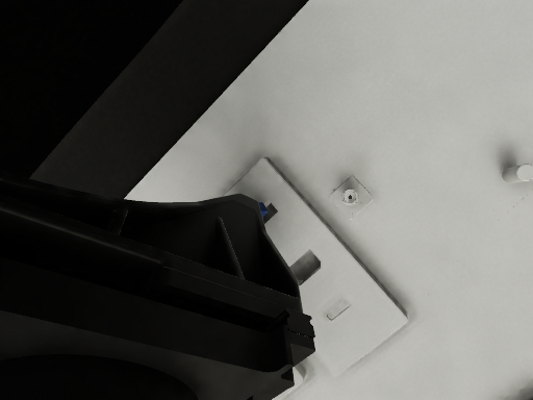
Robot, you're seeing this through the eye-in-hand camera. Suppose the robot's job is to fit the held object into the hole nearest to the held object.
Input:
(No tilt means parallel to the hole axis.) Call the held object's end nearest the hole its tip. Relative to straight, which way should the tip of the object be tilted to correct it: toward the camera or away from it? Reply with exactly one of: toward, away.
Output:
away
